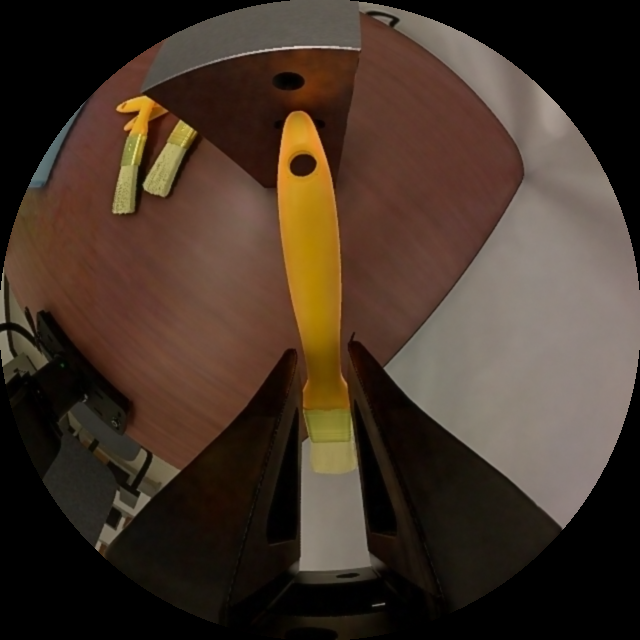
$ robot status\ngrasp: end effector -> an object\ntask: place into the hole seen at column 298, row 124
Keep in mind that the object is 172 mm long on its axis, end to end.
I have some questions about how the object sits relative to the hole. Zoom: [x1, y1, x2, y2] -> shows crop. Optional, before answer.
[120, 10, 410, 300]
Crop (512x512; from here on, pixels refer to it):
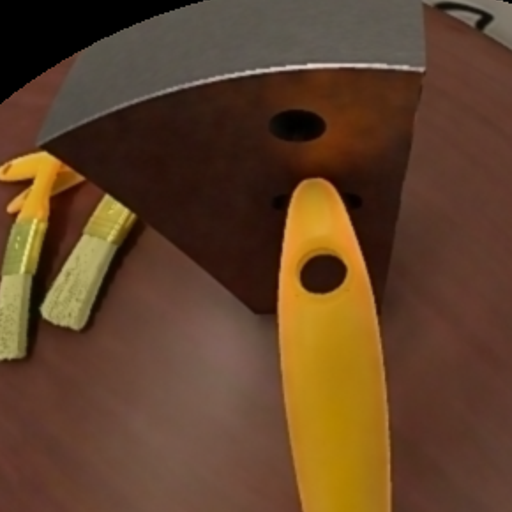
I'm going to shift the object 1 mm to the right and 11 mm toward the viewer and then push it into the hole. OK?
Not yet. That move goes the wrong way. Swing the object's rear end 9 deg to the left and 7 deg toward the viewer, pivoting on its leading end. Move the object 1 mm to the right and 11 mm away from the viewer. Then guide it straight in.
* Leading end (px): (313, 180)
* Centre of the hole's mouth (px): (315, 202)
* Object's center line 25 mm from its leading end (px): (327, 318)
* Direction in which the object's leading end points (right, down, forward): [-0.09, -0.88, -0.46]
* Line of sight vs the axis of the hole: 59 deg
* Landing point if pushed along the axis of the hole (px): (314, 172)
